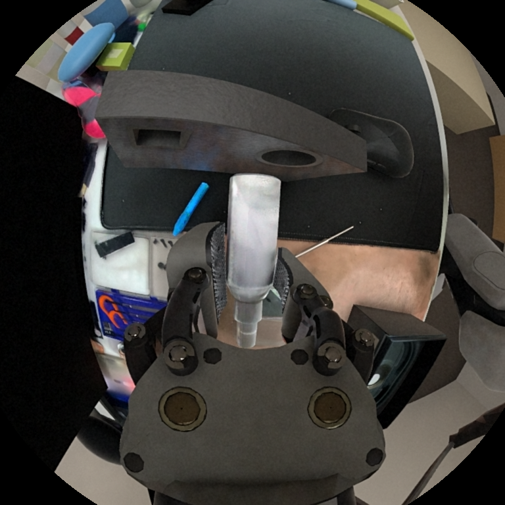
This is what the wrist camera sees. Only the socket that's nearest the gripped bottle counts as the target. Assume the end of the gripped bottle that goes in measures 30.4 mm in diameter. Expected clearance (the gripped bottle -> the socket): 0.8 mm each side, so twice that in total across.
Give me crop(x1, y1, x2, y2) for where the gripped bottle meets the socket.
crop(140, 130, 410, 400)
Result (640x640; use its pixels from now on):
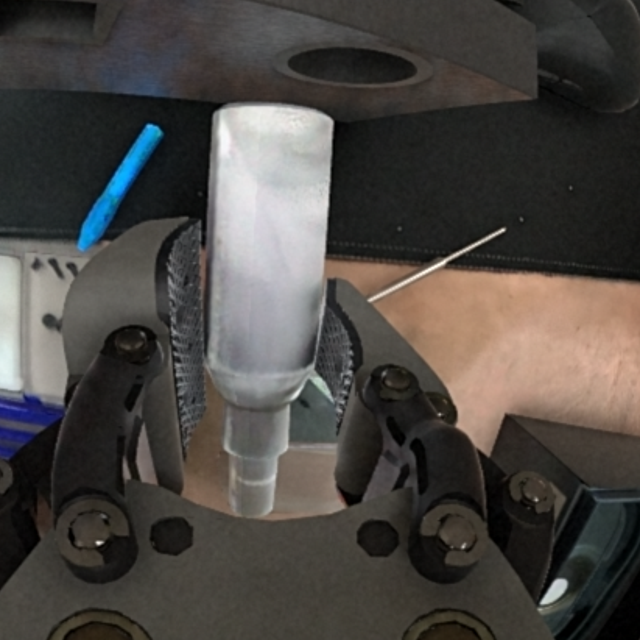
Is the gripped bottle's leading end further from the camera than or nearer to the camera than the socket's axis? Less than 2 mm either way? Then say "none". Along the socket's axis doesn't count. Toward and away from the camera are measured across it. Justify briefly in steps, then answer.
Leading end at (273, 109), socket at (352, 67)
Gap along the axis ≈ 10.8 mm
Pushed straight in, it lands at (275, 69)
Its miss has a component of 6.3 px further from the camera
Scale that way ≈ 1.06 px/mm
Offset = 6.3 / 1.06 = 5.9 mm
Answer: Further
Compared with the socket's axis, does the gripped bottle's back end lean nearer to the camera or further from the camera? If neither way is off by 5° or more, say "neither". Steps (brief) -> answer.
If it were straight, the gripped bottle would be seen about 79° from end-on
It's seen about 79° from end-on
Its back end leans 79 - 79 = 0°
Answer: neither
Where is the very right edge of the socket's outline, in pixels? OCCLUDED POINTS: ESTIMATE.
(416, 74)
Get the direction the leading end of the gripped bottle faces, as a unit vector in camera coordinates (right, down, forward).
[0.06, -0.98, -0.18]
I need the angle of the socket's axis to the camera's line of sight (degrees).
74
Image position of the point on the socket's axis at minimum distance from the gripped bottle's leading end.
(350, 109)
